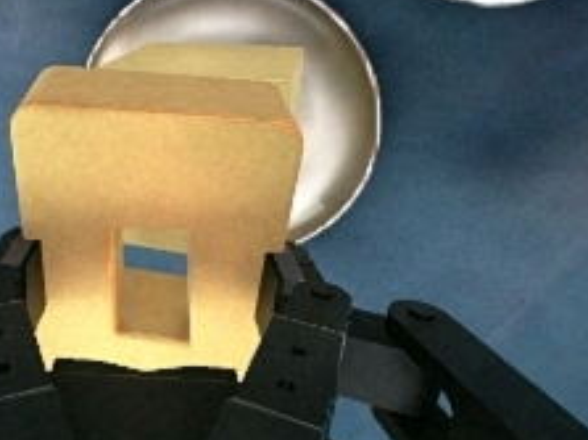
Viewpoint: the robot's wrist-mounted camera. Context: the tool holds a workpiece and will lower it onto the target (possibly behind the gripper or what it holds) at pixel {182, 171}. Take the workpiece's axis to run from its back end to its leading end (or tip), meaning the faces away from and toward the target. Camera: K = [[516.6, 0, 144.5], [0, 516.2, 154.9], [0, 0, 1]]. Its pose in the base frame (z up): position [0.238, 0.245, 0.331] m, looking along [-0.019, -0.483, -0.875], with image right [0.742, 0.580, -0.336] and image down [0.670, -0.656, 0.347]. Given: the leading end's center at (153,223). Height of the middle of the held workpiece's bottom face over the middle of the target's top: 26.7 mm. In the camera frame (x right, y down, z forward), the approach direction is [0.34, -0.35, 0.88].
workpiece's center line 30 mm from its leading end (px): (149,289)
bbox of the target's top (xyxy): [87, 69, 291, 271]
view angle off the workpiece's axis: 36 degrees
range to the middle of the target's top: 18.6 cm
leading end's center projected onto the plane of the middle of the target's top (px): (176,189)
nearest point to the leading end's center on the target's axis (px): (159,202)
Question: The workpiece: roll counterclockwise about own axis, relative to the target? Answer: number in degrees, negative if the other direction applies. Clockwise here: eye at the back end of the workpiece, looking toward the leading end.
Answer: -4
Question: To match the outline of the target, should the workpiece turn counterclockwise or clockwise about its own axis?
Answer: counterclockwise
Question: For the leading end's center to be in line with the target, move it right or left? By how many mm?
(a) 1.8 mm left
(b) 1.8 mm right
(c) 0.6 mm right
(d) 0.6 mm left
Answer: b
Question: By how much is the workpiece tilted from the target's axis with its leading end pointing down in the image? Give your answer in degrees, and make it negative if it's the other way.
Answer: -7
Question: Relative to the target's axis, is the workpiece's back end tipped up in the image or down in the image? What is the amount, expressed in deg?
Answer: down, 7 degrees
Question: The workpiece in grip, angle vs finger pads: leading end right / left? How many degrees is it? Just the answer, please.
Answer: 0 degrees
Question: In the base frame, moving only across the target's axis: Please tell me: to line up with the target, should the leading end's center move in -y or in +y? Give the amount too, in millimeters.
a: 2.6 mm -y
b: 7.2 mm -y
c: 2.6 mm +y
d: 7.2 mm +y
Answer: d
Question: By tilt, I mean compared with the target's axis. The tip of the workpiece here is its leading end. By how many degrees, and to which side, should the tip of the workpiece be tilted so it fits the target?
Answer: 17° to the right
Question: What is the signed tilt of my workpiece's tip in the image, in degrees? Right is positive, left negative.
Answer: -17°
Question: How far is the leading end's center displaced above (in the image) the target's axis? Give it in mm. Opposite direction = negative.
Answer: -7.7
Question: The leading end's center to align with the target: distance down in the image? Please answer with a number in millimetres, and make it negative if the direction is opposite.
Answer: -7.7
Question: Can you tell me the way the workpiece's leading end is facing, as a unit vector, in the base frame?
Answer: [-0.30, -0.08, -0.95]
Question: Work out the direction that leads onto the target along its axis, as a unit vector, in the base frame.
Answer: [0.00, 0.00, -1.00]
